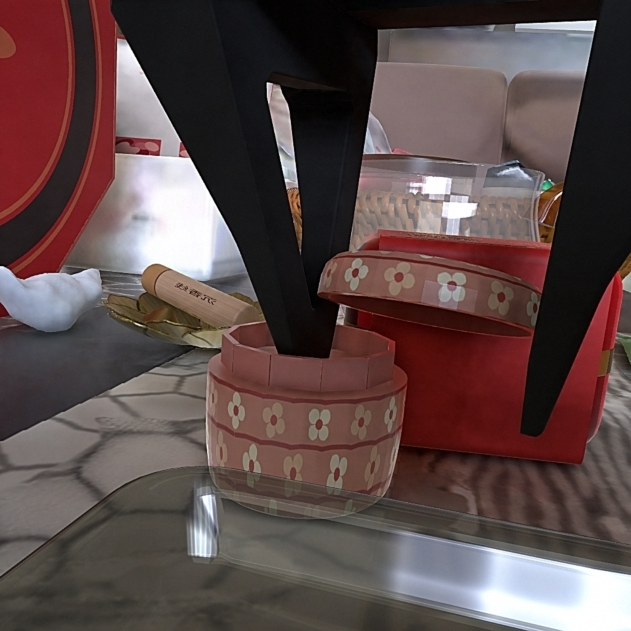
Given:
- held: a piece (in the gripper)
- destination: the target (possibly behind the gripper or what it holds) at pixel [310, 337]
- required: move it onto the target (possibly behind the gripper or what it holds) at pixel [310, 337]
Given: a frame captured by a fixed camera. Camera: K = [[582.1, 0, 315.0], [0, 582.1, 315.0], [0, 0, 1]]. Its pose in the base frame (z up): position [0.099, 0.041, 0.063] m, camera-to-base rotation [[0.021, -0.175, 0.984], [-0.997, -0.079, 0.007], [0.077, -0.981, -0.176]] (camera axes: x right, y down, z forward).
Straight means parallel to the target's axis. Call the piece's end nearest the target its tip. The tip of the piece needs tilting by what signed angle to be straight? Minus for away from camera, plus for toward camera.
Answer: -14°
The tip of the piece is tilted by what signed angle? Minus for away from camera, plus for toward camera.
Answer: +14°
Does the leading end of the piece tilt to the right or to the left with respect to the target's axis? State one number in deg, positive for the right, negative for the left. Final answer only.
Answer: -6
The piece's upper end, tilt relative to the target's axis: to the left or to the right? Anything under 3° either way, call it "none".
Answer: Right
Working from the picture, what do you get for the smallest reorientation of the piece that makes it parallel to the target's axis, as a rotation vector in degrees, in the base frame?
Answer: [-7, -13, 0]
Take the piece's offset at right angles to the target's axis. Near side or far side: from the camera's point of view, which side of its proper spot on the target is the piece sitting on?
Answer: Near side
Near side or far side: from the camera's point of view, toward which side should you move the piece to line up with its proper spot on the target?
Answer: Far side
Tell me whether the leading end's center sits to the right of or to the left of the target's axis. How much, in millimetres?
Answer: 24 mm right
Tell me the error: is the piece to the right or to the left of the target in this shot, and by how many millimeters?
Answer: To the right, 24 millimeters
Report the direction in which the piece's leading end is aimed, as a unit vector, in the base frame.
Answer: [-0.23, 0.12, -0.97]
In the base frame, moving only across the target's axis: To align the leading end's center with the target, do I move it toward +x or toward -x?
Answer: +x
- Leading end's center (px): (426, 316)
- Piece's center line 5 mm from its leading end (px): (431, 292)
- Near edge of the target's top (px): (299, 357)
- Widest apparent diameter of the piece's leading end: 231 px
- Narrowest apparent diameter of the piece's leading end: 21 px
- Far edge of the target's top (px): (318, 321)
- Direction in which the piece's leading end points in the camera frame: [-0.20, 0.98, -0.05]
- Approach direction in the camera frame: [-0.08, 0.98, 0.18]
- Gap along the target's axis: 9 mm
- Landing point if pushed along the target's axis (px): (421, 359)
